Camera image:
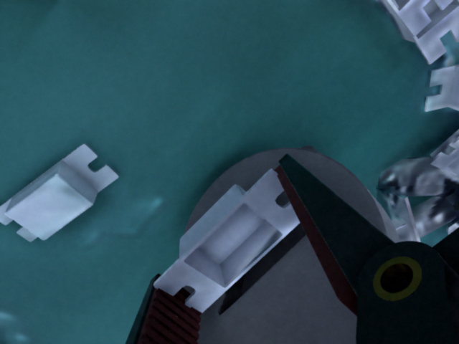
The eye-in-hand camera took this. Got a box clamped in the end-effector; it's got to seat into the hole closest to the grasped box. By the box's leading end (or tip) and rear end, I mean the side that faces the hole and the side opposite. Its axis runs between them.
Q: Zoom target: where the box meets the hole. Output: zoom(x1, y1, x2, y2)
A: zoom(110, 114, 340, 344)
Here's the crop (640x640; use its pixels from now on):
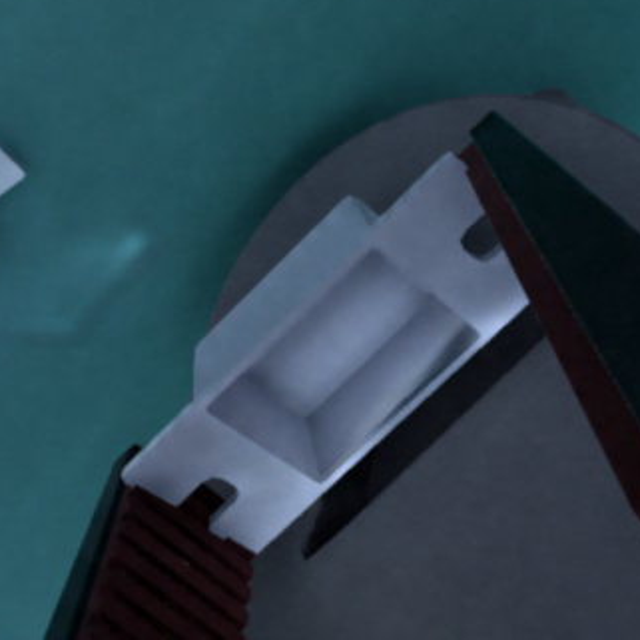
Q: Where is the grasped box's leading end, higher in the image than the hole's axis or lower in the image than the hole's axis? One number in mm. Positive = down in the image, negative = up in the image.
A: 1.1
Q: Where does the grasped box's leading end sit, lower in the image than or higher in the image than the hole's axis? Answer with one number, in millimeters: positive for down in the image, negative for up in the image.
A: 1.1
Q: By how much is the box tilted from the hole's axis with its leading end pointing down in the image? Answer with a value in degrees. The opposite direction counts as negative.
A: 15
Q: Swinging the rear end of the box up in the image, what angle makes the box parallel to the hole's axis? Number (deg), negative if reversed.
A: -15
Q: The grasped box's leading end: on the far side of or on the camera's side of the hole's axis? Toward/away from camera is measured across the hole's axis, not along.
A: Camera's side
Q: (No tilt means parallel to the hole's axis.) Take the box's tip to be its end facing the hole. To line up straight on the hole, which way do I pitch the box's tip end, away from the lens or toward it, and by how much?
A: Away from the lens, 21°
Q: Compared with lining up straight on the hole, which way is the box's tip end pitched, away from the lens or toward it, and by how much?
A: Toward the lens, 21°
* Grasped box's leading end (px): (395, 387)
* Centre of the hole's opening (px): (420, 388)
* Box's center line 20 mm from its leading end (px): (296, 310)
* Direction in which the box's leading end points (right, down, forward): [0.70, 0.62, 0.36]
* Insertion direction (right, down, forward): [0.59, 0.38, 0.71]
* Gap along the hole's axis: 8.5 mm
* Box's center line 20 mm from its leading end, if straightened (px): (311, 357)
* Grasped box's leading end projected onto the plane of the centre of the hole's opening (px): (425, 398)
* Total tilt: 25°
